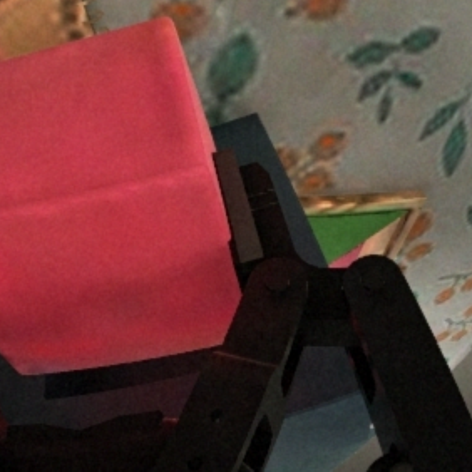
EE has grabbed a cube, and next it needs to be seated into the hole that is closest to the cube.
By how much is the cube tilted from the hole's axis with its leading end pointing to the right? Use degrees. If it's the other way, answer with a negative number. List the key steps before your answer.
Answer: Leading end at (133, 268)
50 mm back along its center line: (83, 158)
If it were straight, that would be at (77, 157)
The difference has a component of 4.2 px to the right
At about 3.69 px/mm, that's 4.2 / 3.69 = 1.1 mm
Its back end leans asin(1.1 / 50) = 1° that way, so its leading end points to the left
So: -1

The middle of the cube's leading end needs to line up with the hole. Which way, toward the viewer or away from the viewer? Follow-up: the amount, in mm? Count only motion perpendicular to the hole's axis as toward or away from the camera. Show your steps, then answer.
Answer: Leading end at (133, 268), hole at (138, 302)
Gap along the axis ≈ 30.5 mm
Pushed straight in, it lands at (158, 316)
Its miss has a component of 21.7 px toward the viewer
Scale that way ≈ 2.05 px/mm
Offset = 21.7 / 2.05 = 10.6 mm
So: away, 10.6 mm

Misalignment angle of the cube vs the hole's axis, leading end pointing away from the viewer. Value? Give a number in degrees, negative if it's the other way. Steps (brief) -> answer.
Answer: Leading end at (133, 268)
50 mm back along its center line: (83, 158)
If it were straight, that would be at (77, 157)
The difference has a component of 3.5 px toward the viewer
At about 2.07 px/mm, that's 3.5 / 2.07 = 1.7 mm
Its back end leans asin(1.7 / 50) = 2° that way, so its leading end points away from the viewer
So: 2

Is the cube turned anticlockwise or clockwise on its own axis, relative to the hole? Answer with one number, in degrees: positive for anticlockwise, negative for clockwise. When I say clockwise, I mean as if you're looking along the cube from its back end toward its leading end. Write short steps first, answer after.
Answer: Across its leading end, its midline runs from (32, 287) to (241, 242)
Matched to the hole, that would run from (31, 289) to (240, 240)
So it's rolled about 2° clockwise
So: -2
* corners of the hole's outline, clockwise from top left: (53, 256), (215, 212), (252, 357), (44, 400)
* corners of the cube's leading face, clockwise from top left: (40, 215), (222, 171), (264, 335), (21, 377)
